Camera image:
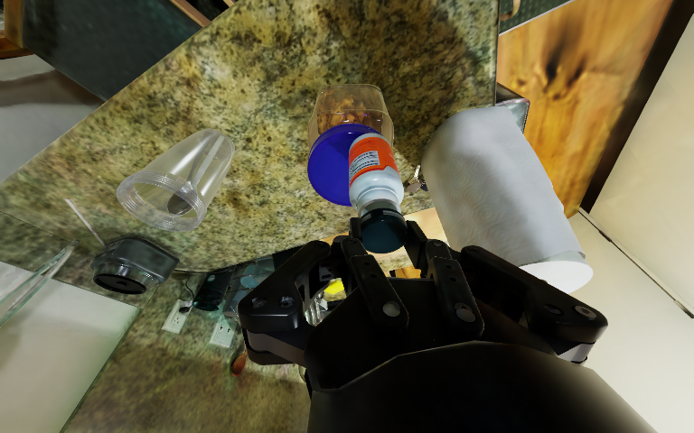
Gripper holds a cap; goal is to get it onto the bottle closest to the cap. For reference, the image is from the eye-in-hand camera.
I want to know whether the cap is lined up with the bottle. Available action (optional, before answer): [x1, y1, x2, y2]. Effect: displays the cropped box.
[320, 170, 420, 270]
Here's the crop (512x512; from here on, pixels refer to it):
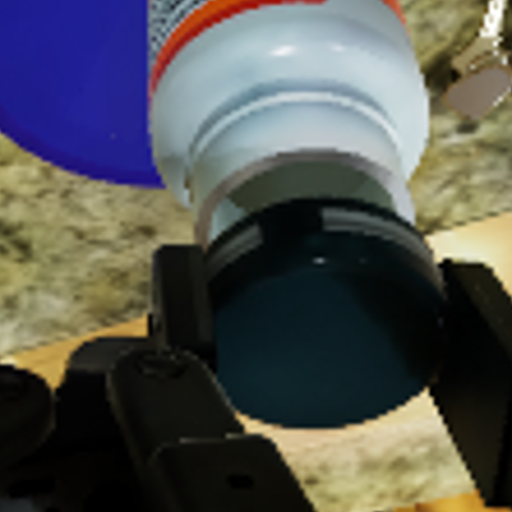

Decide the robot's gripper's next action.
Swing the cap's back end 4 degrees to the far side, pivoting on its leading end. Move the cap 0.6 mm to the near side. Then push it straight on.

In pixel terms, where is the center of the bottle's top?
(303, 230)

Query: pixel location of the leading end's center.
(313, 288)

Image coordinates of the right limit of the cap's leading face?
(437, 271)

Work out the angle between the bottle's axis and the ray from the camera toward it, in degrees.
46

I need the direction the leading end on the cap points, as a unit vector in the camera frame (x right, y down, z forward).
[0.01, -0.66, 0.75]

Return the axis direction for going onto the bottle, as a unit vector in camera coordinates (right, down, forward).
[0.00, -0.72, 0.70]

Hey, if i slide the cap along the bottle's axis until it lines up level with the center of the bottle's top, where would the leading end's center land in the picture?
(305, 233)

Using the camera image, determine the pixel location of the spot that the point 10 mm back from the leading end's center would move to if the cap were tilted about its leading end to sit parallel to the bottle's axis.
(320, 338)
